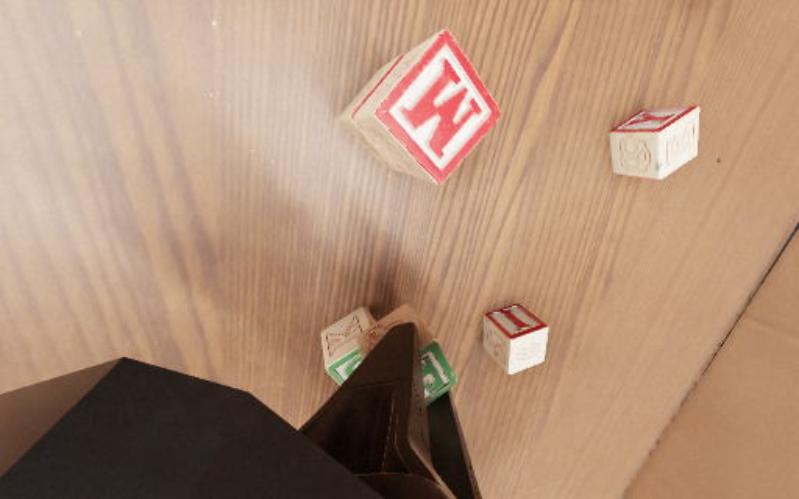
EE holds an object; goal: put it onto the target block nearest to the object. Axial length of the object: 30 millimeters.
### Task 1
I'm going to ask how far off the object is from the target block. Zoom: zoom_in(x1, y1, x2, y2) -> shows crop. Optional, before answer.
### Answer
zoom_in(280, 190, 540, 450)
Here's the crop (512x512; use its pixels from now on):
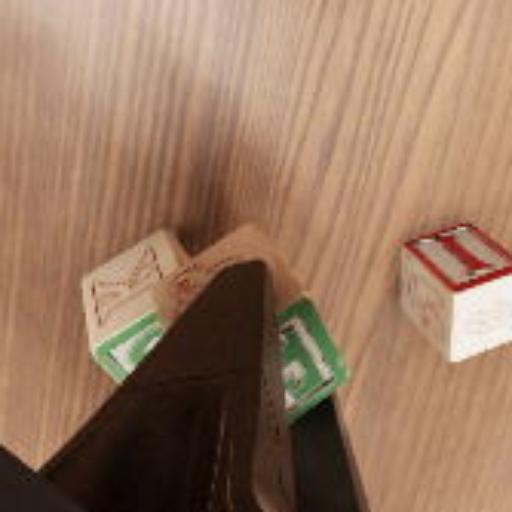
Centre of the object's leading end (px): x=225, y=292
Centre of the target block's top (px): x=168, y=354
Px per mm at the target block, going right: 3.9
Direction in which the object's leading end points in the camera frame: [-0.36, -0.33, 0.87]
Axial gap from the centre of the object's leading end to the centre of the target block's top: 2.3 mm
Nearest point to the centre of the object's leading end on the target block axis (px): x=170, y=360
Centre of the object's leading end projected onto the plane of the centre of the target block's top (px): x=222, y=287

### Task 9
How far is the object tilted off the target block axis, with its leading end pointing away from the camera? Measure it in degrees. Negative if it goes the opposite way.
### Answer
+1

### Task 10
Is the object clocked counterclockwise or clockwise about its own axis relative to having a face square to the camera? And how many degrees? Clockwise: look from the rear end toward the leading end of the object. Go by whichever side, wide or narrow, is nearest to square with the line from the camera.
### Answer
Counterclockwise, 2°

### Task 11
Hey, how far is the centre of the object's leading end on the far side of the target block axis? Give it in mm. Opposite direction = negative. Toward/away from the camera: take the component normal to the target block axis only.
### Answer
-13.3

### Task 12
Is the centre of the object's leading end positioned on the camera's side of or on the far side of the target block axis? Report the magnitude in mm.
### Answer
Camera's side, 13.3 mm

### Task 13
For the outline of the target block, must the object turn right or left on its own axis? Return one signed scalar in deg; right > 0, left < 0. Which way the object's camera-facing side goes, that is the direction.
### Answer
0
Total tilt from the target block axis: 3°
